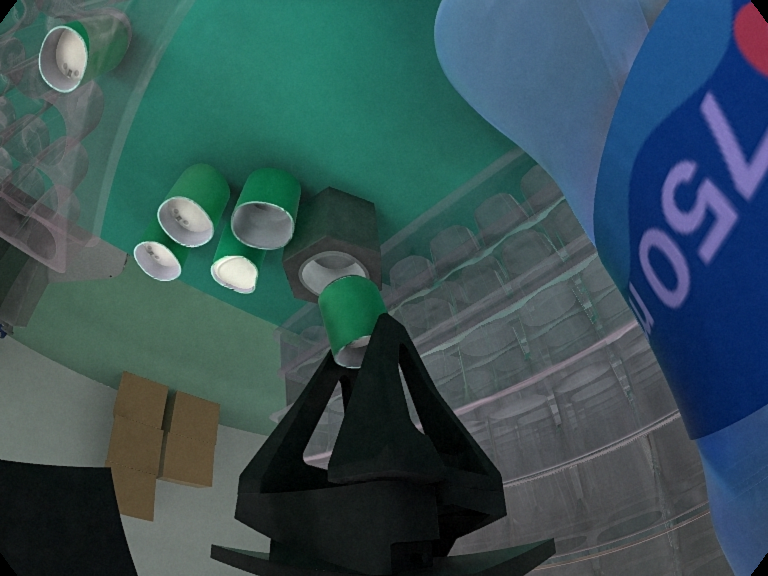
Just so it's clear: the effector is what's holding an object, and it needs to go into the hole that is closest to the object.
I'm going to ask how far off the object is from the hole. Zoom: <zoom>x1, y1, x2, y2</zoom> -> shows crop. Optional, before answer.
<zoom>280, 250, 430, 400</zoom>
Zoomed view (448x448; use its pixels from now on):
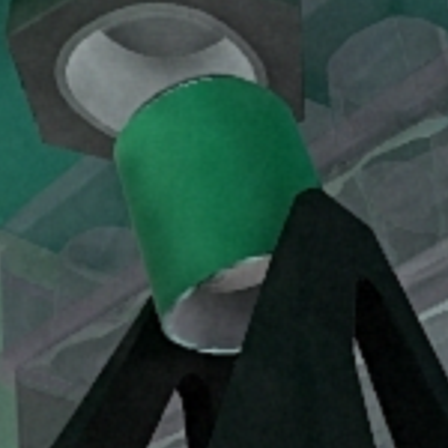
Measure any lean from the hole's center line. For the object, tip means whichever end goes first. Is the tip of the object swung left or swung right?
It's swung left.
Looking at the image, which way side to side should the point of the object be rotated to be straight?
Right
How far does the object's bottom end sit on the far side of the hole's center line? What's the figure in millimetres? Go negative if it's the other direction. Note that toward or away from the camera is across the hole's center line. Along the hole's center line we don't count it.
1.0
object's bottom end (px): (199, 120)
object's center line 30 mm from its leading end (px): (252, 274)
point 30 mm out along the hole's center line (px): (162, 230)
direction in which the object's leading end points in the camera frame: [-0.33, -0.76, 0.56]
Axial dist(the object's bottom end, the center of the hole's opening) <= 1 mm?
no
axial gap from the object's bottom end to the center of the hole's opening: 7.7 mm
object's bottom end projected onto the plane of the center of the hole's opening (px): (198, 85)
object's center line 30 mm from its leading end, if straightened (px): (205, 276)
